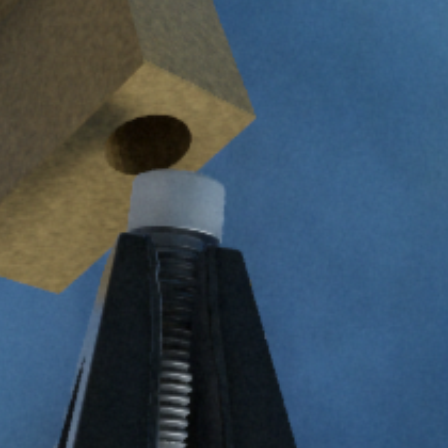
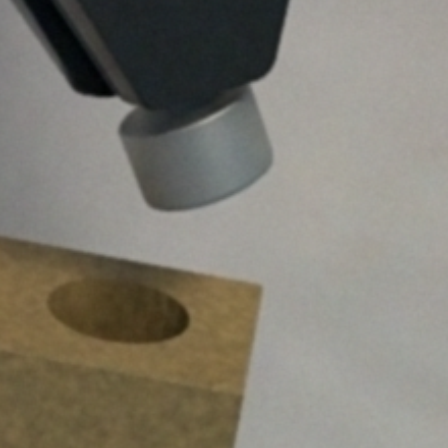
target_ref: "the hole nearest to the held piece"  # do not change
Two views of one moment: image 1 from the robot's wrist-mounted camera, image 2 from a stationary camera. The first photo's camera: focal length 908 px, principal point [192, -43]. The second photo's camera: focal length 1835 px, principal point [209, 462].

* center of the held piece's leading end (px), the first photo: [179, 182]
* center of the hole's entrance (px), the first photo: [148, 145]
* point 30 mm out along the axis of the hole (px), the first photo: [190, 319]
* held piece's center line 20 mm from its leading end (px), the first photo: [164, 334]
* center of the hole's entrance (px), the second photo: [118, 310]
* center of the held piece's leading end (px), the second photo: [210, 182]
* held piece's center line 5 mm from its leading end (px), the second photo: [193, 134]
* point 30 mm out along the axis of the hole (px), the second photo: [163, 4]
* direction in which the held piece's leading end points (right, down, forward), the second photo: [0.33, 0.82, 0.46]
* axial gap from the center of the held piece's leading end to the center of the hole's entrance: 13.3 mm
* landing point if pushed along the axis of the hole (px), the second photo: [189, 309]
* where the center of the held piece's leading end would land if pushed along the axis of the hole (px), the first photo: [161, 112]
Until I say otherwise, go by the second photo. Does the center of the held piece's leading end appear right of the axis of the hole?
yes
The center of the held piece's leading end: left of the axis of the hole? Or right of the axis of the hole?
right
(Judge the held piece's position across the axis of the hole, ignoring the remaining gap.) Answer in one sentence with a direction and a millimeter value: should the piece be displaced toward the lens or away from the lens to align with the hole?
It should be displaced 2.7 mm toward the lens.
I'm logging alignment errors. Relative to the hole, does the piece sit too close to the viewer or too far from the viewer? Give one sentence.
It sits too far from the viewer.
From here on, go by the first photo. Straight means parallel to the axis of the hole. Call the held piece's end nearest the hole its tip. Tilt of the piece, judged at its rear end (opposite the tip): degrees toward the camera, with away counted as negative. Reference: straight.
-20°
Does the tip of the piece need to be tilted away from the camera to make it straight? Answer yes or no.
yes
